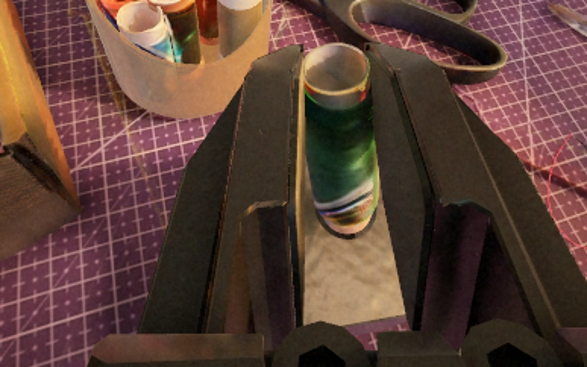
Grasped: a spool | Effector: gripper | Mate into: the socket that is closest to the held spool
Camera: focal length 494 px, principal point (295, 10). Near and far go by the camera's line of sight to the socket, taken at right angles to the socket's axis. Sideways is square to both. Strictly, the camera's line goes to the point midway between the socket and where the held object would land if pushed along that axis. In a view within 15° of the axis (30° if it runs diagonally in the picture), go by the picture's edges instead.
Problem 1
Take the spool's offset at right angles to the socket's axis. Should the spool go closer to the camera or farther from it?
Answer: Farther
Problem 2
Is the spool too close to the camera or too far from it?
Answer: Too close
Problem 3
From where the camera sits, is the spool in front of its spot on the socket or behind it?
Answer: in front
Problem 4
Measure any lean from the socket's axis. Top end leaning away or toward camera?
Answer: away
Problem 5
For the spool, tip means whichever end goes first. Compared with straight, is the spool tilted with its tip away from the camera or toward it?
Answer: It's tilted with its tip toward the camera.
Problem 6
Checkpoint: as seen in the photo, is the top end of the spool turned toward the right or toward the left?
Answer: left
